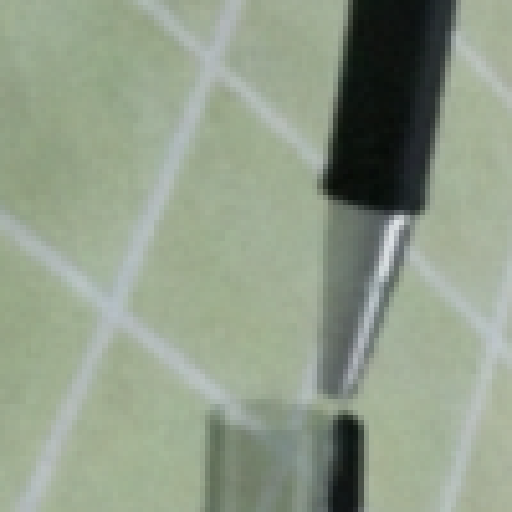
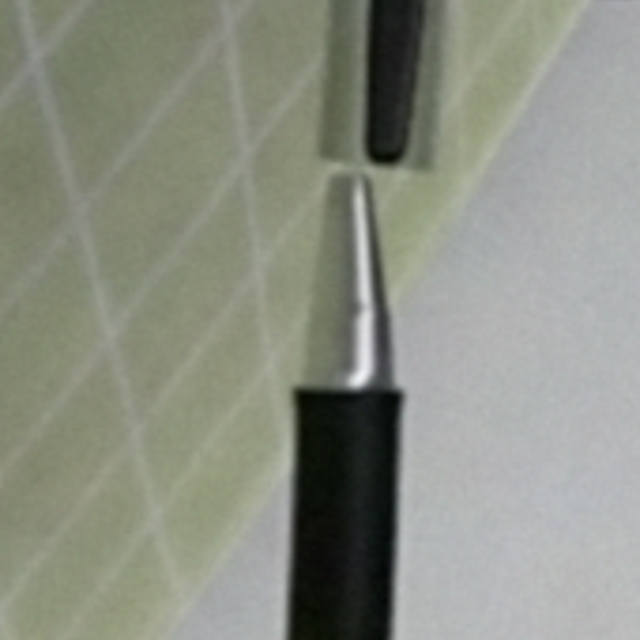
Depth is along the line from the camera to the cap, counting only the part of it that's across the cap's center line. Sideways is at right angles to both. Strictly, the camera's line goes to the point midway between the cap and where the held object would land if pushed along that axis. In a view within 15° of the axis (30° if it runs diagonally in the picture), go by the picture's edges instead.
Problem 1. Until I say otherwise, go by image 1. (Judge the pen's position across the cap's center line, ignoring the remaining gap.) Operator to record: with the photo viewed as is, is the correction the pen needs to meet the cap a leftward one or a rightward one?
Leftward
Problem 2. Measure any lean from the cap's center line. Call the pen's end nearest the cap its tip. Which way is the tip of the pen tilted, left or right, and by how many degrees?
Left, 8.2 degrees
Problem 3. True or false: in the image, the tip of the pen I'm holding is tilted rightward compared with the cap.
False
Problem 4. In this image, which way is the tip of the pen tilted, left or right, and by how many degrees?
Left, 8.2 degrees
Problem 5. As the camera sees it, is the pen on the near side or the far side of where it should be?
the far side
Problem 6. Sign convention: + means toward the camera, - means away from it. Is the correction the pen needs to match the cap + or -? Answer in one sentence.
The correction is +.
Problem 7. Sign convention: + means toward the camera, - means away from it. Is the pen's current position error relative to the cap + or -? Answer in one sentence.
The error is -.
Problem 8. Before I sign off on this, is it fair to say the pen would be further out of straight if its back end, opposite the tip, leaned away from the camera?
No
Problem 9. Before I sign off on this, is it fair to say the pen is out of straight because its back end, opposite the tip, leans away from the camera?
No
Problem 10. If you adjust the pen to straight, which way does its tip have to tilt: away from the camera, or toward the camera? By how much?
Toward the camera, 2.4 degrees
